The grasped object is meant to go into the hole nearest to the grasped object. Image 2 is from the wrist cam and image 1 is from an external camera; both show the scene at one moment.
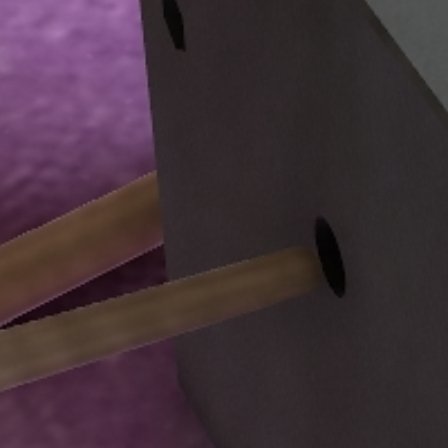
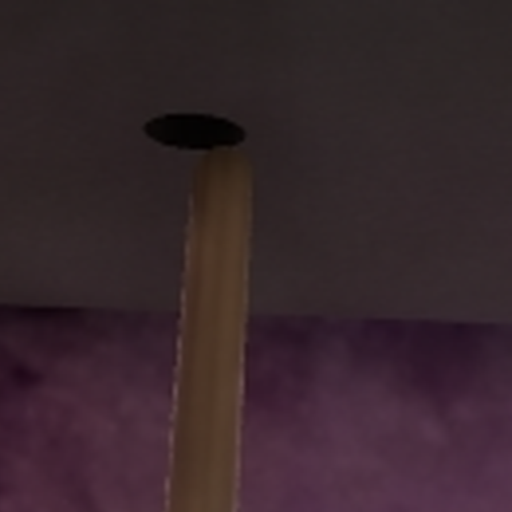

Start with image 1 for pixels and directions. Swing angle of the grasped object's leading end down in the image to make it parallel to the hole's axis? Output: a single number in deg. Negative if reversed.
1.2
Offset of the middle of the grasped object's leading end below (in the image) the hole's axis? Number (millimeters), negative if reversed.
0
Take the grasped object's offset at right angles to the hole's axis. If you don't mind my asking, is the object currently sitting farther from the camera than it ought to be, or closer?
closer
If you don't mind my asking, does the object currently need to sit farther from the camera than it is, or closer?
farther
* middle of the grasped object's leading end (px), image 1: [318, 264]
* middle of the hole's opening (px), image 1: [330, 257]
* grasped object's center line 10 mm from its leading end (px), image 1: [207, 298]
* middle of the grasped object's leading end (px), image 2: [224, 150]
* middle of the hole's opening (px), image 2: [194, 132]
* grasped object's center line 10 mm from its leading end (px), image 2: [214, 292]
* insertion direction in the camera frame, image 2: [0.10, -0.99, 0.14]
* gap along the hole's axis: 2 mm
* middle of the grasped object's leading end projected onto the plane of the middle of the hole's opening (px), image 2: [226, 124]
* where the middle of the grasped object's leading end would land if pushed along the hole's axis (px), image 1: [339, 258]
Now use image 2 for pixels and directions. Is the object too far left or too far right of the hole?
right
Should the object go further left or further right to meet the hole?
left
